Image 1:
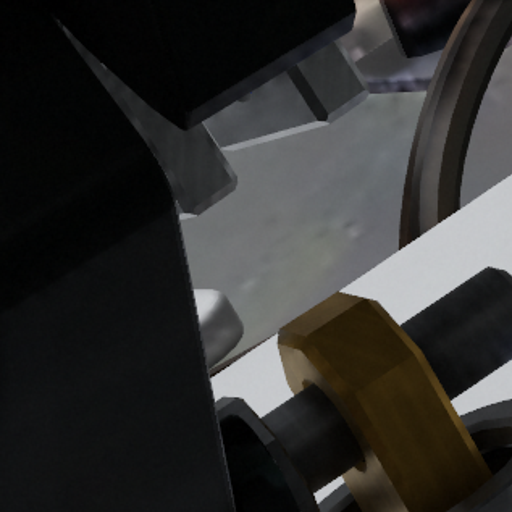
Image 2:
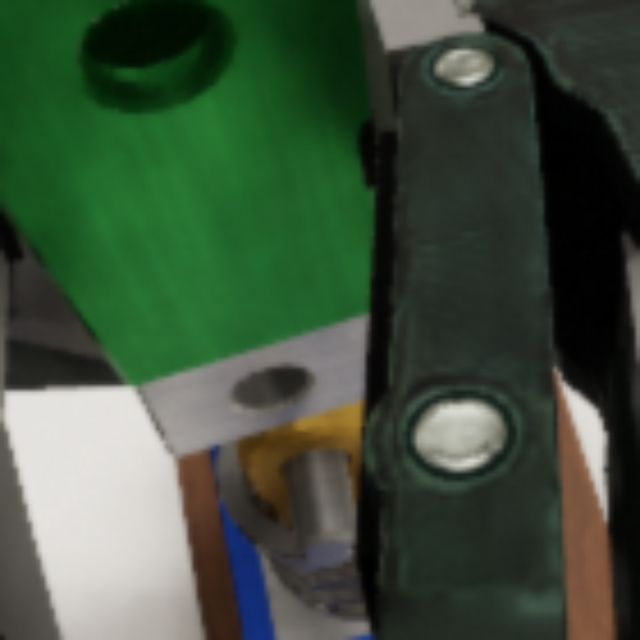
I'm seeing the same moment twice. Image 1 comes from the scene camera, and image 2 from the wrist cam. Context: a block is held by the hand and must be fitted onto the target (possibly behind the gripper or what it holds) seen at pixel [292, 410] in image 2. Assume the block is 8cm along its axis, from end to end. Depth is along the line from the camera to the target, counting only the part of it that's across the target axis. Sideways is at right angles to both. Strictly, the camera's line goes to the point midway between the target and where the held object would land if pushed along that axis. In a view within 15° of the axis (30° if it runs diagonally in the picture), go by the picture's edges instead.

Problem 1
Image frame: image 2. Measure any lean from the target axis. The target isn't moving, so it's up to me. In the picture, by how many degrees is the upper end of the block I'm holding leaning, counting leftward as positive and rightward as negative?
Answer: -5°
